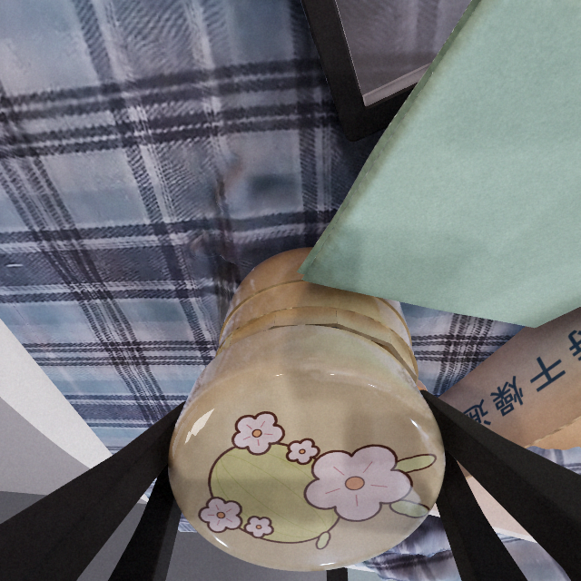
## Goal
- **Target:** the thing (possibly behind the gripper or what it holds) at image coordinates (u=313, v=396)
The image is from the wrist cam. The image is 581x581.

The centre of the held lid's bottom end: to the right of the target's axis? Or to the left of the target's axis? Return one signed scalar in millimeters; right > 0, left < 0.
-2.9
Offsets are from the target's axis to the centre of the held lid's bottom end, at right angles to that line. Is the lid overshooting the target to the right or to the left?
left
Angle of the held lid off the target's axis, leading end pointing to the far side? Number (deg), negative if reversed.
17
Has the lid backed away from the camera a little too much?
Yes
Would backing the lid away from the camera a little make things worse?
Yes
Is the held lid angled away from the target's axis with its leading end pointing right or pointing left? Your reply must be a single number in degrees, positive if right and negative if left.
-4
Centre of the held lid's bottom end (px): (303,432)
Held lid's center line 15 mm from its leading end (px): (306,474)
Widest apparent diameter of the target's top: 201 px
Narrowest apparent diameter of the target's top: 123 px
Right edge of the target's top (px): (414,400)
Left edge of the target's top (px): (215,392)
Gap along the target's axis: 12.7 mm
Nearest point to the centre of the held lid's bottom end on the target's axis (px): (313,431)
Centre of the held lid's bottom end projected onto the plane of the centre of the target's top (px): (304,397)
